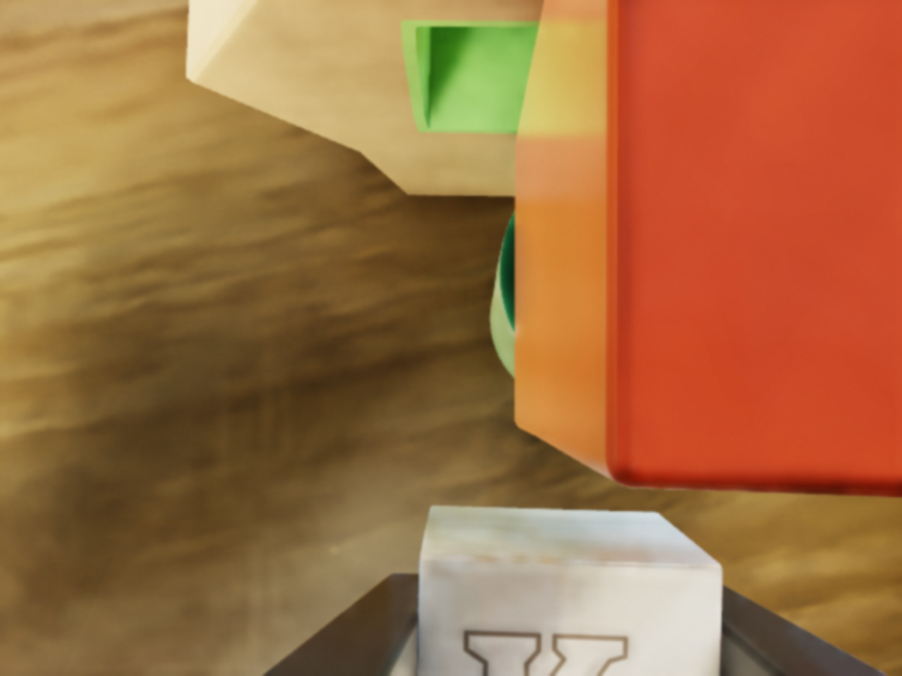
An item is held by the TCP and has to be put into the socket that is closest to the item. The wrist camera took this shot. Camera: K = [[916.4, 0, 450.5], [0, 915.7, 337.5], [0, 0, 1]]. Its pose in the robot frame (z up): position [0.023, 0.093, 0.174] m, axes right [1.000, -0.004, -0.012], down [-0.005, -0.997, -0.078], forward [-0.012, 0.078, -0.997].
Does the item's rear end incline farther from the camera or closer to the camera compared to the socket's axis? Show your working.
Leading end at (555,529)
10 mm back along its center line: (553,617)
If it were straight, that would be at (554,619)
The difference has a component of 1.2 px farther from the camera
At about 1.96 px/mm, that's 1.2 / 1.96 = 0.6 mm
Its rear end leans asin(0.6 / 10) = 3° that way, so its leading end points closer to the camera
Answer: farther

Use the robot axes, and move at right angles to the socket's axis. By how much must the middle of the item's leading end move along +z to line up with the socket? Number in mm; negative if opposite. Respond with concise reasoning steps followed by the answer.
Move right ≈ 0.4 mm, along [0.99, -0.02, 0.10]
Move farther from the camera ≈ -8.8 mm, along [0.10, 0.00, -0.99]
z: 0.4 × 0.1 + -8.8 × -0.99 = 8.8 mm
Answer: 8.8

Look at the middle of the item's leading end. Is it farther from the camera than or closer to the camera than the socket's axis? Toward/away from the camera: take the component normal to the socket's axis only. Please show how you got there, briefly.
Leading end at (555,529), socket at (563,87)
Gap along the axis ≈ 48.8 mm
Pushed straight in, it lands at (559,113)
Its miss has a component of 26.1 px farther from the camera
Scale that way ≈ 2.95 px/mm
Offset = 26.1 / 2.95 = 8.8 mm
Answer: farther

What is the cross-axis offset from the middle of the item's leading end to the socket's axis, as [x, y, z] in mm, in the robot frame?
[-0.5, 0.0, 8.8]

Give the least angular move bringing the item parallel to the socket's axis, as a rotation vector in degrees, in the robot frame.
[-4, 0, 1]

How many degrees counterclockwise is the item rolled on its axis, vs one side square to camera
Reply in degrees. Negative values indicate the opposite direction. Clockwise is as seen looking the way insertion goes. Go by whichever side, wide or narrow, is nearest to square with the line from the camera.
-6

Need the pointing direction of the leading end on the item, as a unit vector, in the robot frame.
[0.03, 1.00, 0.06]

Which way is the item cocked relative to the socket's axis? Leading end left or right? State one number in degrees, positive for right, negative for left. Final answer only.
1

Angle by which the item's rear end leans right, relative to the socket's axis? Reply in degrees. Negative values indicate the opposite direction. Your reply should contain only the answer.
-1

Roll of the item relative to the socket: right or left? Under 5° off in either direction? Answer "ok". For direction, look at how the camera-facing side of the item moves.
ok

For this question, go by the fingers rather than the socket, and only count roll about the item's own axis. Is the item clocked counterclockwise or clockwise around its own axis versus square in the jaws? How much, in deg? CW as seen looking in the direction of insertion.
0°
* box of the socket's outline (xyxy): [411, 25, 753, 132]
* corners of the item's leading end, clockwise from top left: (430,504), (659,511), (724,564), (417,554)
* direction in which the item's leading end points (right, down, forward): [0.03, -1.00, 0.02]
